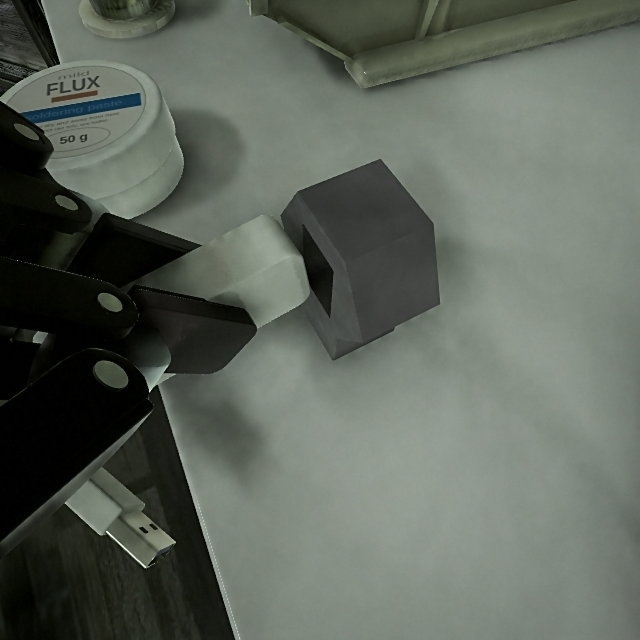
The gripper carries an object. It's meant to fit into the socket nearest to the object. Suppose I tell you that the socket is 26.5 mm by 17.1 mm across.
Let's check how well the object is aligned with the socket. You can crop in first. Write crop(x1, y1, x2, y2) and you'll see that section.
crop(170, 140, 390, 360)
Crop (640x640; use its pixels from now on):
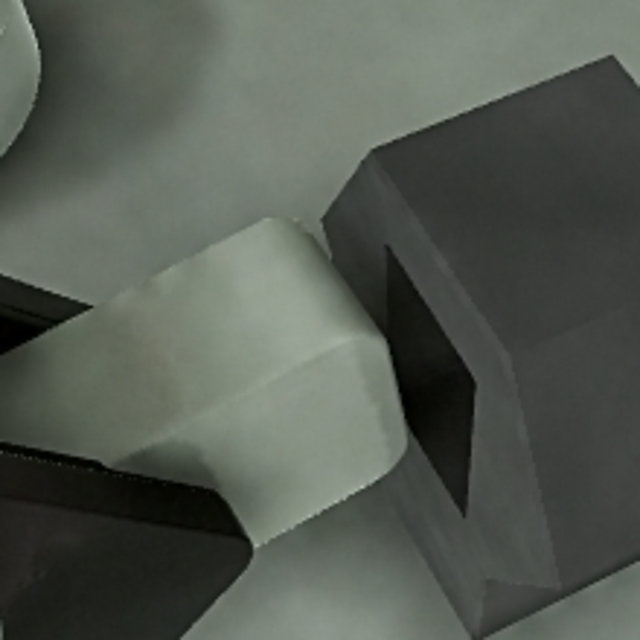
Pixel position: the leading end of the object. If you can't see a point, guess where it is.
[361, 336]
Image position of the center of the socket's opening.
[428, 390]
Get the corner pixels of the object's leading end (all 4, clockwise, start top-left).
[302, 207], [386, 326], [415, 453], [341, 345]
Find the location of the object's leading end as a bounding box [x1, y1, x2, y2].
[302, 207, 415, 453]
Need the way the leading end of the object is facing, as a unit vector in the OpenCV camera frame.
[0.86, -0.49, 0.15]
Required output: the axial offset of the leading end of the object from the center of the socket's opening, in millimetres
3.4 mm
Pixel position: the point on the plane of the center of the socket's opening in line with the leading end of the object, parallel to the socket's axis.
[392, 323]
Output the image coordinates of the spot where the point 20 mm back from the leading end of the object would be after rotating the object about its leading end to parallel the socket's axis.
[171, 418]
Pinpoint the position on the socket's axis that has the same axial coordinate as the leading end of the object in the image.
[397, 404]
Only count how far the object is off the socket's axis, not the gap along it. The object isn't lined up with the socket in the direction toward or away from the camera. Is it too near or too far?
Too far
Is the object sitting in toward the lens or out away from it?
out
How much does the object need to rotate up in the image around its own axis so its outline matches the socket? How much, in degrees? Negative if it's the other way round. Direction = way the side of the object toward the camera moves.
-2.8
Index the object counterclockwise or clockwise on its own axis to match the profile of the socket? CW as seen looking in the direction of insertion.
clockwise
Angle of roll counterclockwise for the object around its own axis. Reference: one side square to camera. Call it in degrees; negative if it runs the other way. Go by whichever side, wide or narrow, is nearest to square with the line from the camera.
34.7
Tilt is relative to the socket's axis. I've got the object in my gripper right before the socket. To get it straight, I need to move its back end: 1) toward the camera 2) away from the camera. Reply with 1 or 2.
1
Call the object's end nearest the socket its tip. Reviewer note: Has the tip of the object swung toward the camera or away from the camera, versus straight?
The tip has swung 3.8° toward the camera.
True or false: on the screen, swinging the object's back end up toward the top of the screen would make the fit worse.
False
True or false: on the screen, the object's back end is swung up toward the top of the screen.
False
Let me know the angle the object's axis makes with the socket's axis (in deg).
6.1 deg
